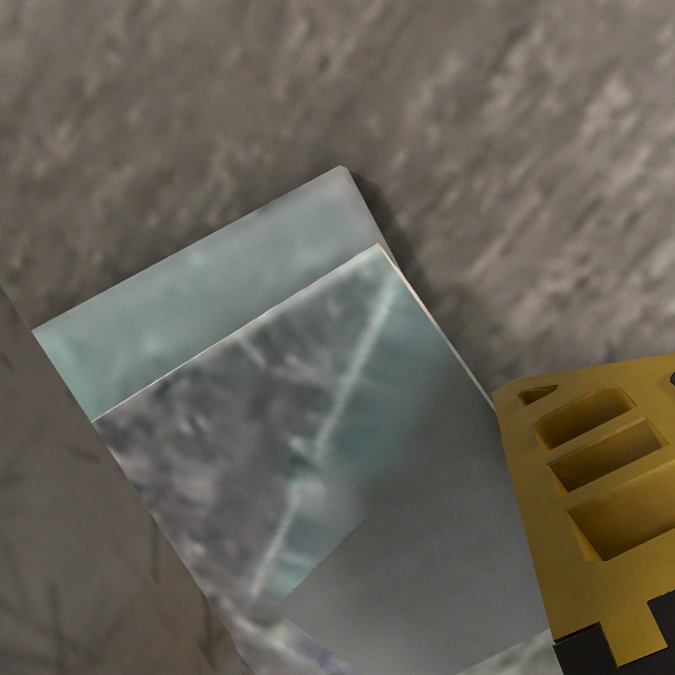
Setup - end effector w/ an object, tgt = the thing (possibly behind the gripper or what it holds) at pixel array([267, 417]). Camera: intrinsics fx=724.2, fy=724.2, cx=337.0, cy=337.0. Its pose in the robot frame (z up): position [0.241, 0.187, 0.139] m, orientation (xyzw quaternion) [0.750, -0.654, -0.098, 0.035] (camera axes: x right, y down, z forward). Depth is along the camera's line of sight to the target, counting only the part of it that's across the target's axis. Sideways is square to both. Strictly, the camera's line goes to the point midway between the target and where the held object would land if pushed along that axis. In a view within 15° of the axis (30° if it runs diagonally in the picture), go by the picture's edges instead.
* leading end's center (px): [349, 514]
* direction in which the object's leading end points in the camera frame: [0.14, -0.31, 0.94]
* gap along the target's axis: 11 mm
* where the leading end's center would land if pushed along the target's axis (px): [354, 490]
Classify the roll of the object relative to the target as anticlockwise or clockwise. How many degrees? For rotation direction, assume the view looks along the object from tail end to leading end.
anticlockwise, 4 degrees
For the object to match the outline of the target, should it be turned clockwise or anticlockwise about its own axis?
clockwise
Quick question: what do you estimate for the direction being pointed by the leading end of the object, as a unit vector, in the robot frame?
[0.13, -0.02, -0.99]
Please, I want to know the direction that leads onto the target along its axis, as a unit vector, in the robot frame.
[0.00, 0.00, -1.00]
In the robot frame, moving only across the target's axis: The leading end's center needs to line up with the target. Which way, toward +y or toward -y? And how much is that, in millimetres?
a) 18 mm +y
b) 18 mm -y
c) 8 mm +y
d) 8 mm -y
a
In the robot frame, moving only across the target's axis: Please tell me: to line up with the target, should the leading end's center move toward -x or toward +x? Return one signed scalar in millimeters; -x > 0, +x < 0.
-11
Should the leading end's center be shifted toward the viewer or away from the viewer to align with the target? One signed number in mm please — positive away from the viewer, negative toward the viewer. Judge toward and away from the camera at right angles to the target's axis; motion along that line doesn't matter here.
-7
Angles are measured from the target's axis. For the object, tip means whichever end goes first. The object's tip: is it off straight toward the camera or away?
Toward, by 8°.
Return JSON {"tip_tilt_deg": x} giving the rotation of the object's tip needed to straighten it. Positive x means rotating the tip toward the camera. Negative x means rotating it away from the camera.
{"tip_tilt_deg": -8}
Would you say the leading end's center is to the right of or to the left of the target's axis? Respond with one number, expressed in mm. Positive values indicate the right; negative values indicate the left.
20
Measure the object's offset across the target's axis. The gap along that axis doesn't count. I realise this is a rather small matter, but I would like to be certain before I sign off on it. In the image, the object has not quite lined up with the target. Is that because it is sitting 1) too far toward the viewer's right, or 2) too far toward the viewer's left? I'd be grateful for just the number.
1
